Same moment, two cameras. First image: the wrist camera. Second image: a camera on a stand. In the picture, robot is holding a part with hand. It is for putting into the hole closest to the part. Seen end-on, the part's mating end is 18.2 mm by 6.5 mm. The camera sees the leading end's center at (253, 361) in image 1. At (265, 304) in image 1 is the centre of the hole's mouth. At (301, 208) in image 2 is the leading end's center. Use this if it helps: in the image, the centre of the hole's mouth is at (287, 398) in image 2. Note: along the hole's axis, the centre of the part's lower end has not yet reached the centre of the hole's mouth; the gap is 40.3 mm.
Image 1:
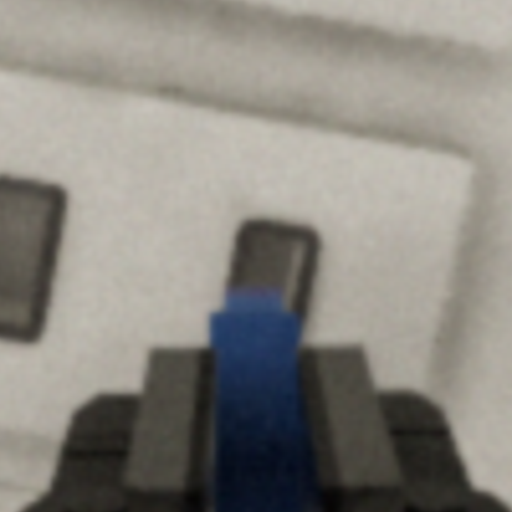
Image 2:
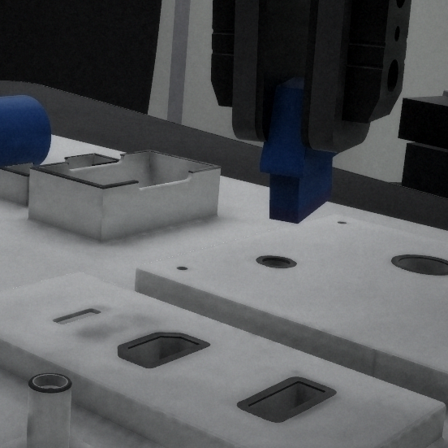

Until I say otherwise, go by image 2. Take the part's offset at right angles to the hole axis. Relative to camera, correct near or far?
Near
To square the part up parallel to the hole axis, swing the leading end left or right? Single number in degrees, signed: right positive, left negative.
-4
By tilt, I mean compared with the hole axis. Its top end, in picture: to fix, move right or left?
right
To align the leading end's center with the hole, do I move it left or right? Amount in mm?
right, 1.3 mm
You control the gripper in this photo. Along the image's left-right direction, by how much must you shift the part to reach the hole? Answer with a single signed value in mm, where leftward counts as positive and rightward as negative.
-1.3 mm
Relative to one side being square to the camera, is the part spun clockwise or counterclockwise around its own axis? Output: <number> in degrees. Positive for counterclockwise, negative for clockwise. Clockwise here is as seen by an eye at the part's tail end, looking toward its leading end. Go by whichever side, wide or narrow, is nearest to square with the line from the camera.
-23
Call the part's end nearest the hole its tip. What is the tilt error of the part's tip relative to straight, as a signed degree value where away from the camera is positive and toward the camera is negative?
+6°
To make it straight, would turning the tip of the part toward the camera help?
Yes
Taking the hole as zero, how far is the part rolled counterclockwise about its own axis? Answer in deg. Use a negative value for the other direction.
11
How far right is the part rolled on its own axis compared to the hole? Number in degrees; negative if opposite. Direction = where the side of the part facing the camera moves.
11
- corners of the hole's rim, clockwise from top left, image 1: (252, 233), (305, 242), (278, 374), (226, 365)
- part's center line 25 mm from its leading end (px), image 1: (256, 474)
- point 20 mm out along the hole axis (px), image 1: (273, 349)
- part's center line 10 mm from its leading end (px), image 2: (302, 162)
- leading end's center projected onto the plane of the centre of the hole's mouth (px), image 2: (282, 385)
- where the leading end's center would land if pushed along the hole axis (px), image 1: (240, 267)
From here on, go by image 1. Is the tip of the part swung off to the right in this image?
Yes.
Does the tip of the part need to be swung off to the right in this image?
No.
